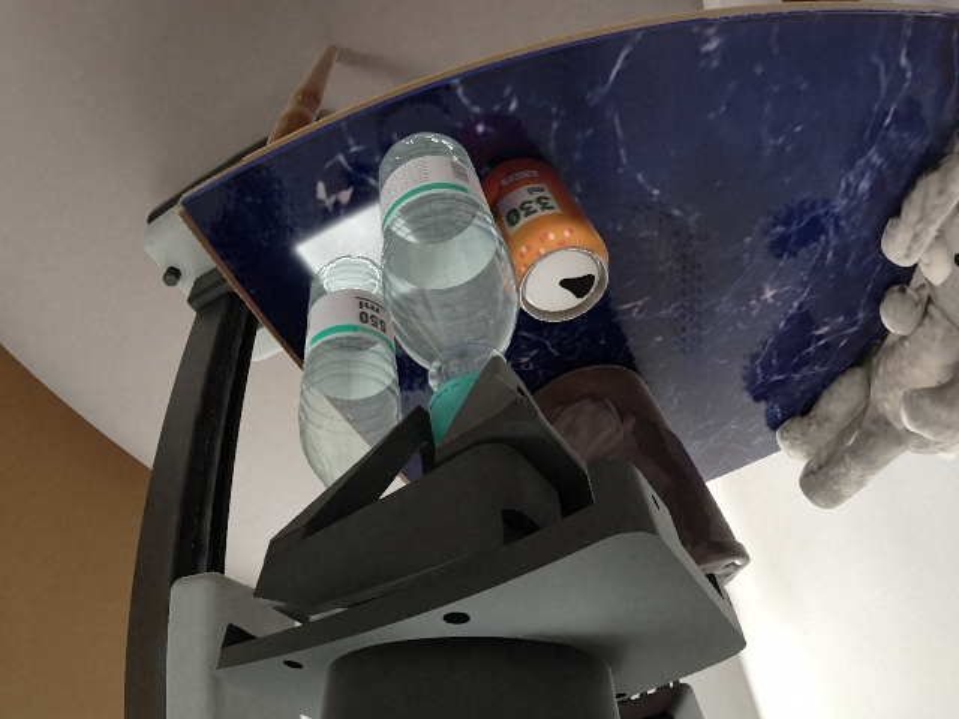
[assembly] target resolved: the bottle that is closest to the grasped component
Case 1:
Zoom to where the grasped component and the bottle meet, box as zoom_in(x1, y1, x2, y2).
zoom_in(310, 270, 540, 500)
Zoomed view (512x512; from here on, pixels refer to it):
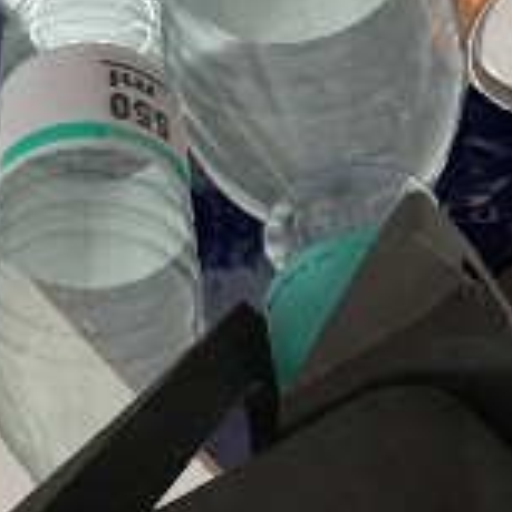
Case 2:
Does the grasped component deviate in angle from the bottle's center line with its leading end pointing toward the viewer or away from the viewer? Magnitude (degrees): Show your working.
Leading end at [364, 295]
10 mm back along its center line: [376, 346]
If it were straight, that would be at [375, 347]
The difference has a component of 0.4 px toward the viewer
At about 3.76 px/mm, that's 0.4 / 3.76 = 0.1 mm
Its rear end leans asin(0.1 / 10) = 1° that way, so its leading end points away from the viewer
Final answer: Away, 1 degree
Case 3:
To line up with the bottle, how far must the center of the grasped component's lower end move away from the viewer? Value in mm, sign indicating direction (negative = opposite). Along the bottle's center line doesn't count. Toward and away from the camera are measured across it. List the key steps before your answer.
Leading end at [364, 295], bottle at [353, 233]
Gap along the axis ≈ 24.2 mm
Pushed straight on, it lands at [340, 184]
Its miss has a component of 50.3 px toward the viewer
Scale that way ≈ 3.82 px/mm
Offset = 50.3 / 3.82 = 13.2 mm
Final answer: 13.2
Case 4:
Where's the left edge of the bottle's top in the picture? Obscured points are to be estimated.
[265, 252]
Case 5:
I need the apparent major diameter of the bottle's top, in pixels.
178 px
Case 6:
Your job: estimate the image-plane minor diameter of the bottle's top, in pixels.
115 px
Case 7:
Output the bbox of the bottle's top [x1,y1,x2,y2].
[264, 170, 440, 290]
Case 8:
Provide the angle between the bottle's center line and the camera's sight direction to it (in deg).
49 degrees
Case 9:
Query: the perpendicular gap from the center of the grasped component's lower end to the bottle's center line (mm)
13.2 mm
